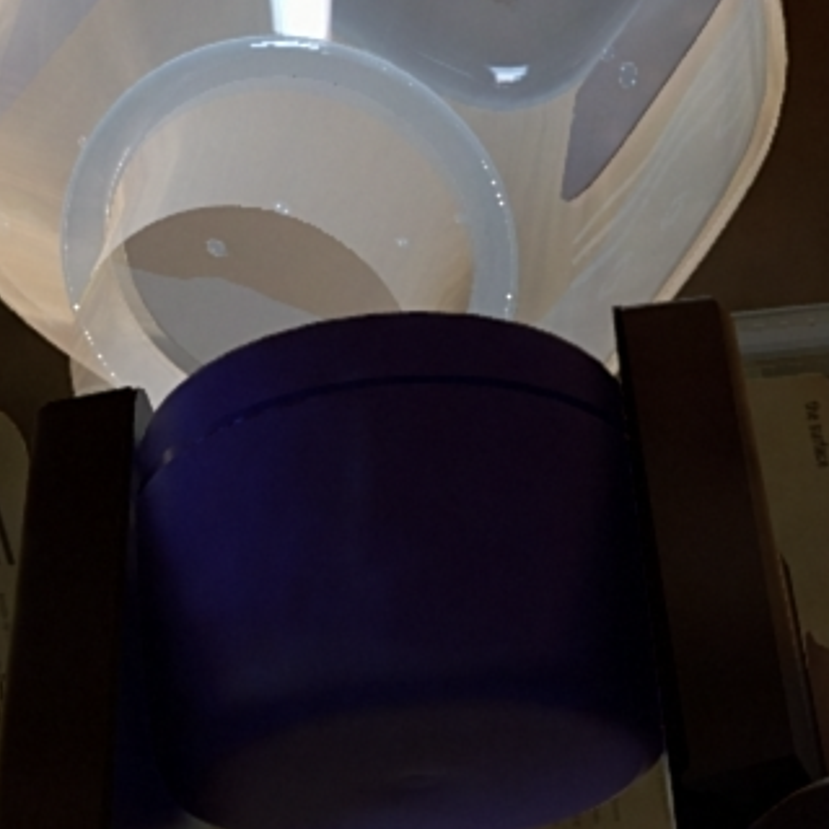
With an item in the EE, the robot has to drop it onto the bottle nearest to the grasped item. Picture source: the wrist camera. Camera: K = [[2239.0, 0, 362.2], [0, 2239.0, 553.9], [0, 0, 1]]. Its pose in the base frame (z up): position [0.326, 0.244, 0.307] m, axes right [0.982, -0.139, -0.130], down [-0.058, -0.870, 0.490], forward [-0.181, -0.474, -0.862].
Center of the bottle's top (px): [241, 374]
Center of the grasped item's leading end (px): [385, 433]
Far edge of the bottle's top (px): [194, 521]
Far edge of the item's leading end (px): [294, 536]
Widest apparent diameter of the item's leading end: 495 px
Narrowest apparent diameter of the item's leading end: 230 px
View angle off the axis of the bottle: 27 degrees
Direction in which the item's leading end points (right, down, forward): [-0.08, -0.91, 0.42]
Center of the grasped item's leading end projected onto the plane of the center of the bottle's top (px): [406, 354]
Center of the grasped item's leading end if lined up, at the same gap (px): [209, 453]
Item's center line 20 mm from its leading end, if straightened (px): [338, 605]
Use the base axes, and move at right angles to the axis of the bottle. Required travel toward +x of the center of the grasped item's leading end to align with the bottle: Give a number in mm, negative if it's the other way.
-11
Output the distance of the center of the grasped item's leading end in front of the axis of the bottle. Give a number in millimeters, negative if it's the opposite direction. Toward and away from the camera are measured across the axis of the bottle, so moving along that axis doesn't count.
5
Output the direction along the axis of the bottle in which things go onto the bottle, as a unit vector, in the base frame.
[0.00, 0.00, -1.00]
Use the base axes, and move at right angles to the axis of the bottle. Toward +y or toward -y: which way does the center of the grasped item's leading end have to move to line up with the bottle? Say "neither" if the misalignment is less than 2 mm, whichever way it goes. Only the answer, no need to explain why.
neither
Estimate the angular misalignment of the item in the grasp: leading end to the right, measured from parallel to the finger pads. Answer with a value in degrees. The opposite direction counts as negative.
0
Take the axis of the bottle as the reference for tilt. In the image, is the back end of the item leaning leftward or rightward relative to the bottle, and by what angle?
Rightward, 21°
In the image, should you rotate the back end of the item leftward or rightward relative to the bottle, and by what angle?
Leftward, 21°
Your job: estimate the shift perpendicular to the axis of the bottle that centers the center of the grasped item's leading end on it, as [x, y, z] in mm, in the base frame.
[-10.9, -0.5, 0.0]
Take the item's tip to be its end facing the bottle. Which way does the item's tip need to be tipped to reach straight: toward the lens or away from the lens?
Away from the lens, by 32°.
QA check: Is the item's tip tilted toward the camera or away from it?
The tip is tilted 32° toward the camera.
